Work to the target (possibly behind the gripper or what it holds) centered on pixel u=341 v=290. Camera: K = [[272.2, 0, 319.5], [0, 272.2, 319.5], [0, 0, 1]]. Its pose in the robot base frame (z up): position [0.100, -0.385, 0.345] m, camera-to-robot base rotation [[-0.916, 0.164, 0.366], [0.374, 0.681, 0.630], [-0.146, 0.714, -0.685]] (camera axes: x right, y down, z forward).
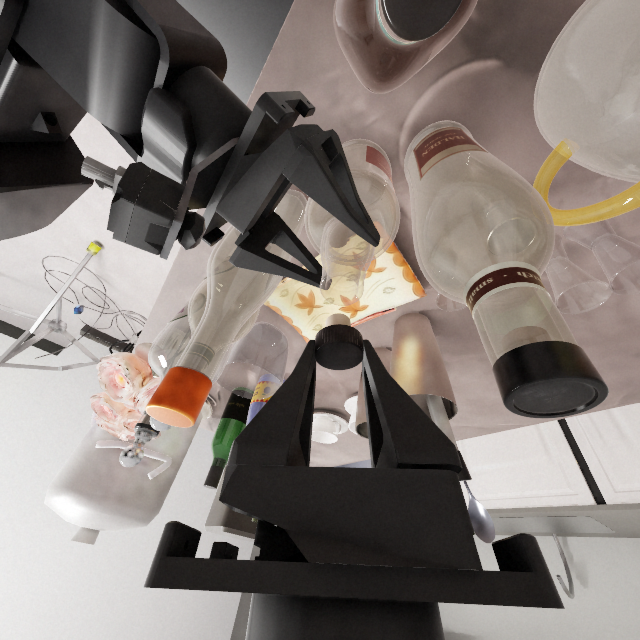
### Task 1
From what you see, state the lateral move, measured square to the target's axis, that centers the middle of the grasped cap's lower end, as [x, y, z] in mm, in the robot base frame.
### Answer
[-0.5, -2.9, 0.0]
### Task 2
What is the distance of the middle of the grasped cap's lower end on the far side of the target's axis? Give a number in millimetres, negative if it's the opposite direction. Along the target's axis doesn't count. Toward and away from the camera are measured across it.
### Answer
2.8
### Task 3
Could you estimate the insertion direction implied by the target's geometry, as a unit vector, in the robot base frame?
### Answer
[0.00, 0.00, -1.00]
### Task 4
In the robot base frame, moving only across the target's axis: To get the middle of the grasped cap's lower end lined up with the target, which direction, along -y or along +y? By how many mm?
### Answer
-y, 2.9 mm
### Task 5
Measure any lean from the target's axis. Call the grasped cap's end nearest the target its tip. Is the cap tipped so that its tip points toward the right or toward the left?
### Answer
Its tip points toward the left.
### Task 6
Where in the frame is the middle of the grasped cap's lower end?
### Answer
(338, 321)
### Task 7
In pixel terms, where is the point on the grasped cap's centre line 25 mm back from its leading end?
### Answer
(338, 353)
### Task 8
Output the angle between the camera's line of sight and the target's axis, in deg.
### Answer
40°
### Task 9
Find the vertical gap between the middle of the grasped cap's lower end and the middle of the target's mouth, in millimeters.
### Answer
26.4 mm
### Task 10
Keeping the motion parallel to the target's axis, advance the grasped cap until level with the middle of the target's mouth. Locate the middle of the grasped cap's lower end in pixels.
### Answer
(342, 293)
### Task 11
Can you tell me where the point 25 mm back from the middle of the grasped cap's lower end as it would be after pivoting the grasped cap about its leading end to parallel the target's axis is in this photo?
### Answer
(333, 353)
